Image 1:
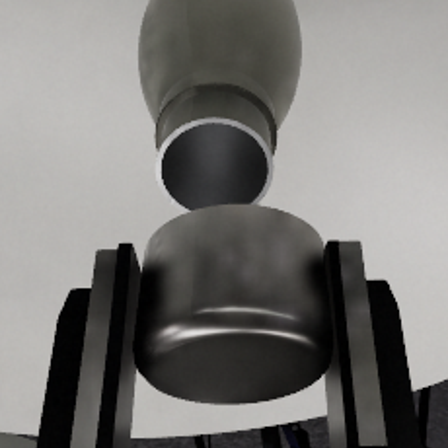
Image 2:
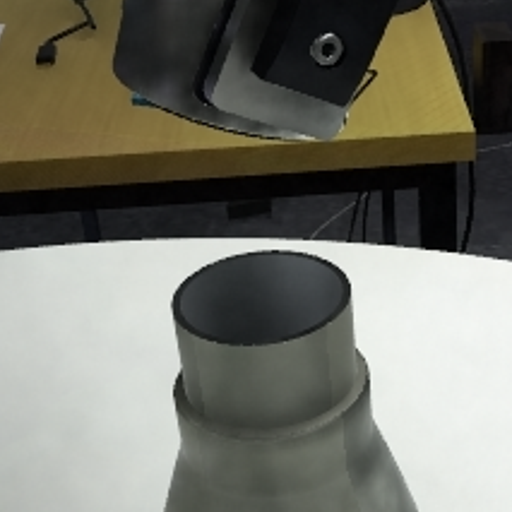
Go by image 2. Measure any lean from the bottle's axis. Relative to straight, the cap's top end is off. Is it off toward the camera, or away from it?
away
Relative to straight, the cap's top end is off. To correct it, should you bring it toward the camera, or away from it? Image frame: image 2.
toward
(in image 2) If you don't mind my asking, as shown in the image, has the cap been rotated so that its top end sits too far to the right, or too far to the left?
Its top end sits 19° too far to the right.
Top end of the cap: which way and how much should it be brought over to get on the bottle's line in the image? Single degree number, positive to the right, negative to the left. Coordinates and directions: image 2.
-19°
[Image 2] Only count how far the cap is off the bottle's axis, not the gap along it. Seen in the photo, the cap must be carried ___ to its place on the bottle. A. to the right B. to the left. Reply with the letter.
A
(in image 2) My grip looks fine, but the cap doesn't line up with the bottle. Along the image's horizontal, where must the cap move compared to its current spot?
To the right of it.
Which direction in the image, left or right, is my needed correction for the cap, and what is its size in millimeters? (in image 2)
Right, 1.9 mm
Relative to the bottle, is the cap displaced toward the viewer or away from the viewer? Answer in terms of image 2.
Away from the viewer
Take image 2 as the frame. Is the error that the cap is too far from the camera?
Yes
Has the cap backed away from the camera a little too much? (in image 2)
Yes
